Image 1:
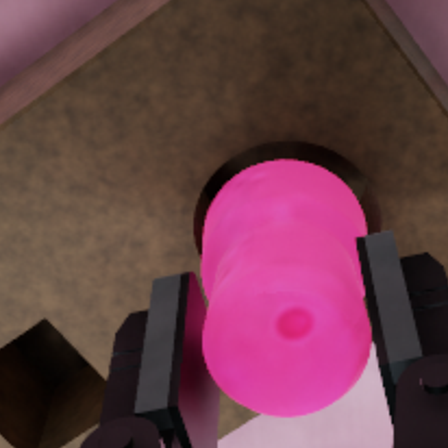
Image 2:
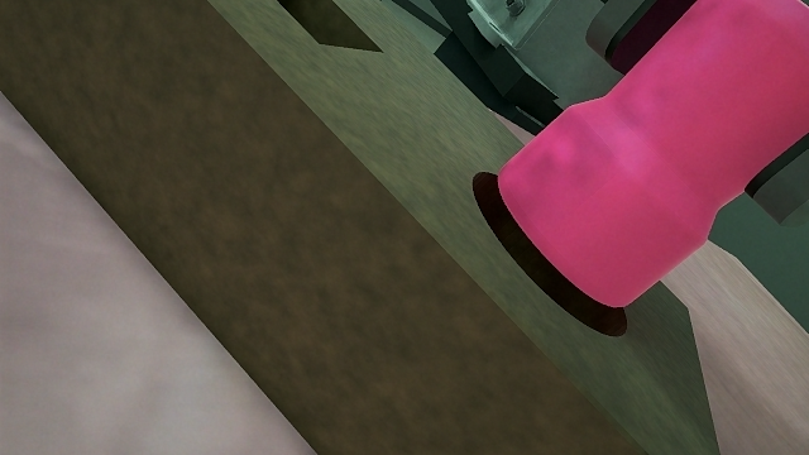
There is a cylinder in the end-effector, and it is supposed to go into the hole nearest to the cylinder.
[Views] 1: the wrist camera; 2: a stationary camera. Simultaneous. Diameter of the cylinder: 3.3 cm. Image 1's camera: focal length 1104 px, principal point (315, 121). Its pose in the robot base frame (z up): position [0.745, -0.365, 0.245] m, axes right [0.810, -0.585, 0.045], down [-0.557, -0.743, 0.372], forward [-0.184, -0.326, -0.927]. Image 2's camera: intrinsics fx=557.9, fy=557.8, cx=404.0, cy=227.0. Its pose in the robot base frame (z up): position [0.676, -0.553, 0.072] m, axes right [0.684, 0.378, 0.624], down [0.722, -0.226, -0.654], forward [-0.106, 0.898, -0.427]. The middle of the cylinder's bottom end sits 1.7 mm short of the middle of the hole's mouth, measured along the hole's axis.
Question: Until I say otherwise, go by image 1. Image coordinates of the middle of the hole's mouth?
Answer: (287, 227)
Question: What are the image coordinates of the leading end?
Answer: (285, 231)
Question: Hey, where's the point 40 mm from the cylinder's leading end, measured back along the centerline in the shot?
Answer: (286, 331)
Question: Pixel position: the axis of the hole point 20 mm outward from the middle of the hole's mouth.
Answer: (290, 276)
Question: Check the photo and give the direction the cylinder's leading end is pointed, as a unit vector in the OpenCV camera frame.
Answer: [-0.03, -0.33, 0.94]
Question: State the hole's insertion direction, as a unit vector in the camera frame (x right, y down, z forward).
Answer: [-0.04, -0.37, 0.93]
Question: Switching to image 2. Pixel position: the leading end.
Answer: (556, 239)
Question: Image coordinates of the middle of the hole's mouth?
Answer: (550, 248)
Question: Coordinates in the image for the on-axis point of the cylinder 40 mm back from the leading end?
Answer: (750, 74)
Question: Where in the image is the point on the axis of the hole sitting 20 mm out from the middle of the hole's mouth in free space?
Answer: (637, 172)
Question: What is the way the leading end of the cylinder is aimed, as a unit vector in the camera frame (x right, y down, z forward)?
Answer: [-0.65, 0.65, 0.39]
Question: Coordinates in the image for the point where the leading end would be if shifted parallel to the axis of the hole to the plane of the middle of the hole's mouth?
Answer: (549, 245)
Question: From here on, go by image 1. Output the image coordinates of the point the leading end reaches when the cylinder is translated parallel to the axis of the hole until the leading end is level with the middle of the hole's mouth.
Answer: (285, 227)
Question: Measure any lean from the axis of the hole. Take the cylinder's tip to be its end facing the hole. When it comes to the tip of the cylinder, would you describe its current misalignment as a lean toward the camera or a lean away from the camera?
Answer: Away
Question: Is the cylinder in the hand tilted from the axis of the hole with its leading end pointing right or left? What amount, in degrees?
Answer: right, 1 degree
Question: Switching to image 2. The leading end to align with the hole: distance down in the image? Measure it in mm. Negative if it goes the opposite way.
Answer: 0.5
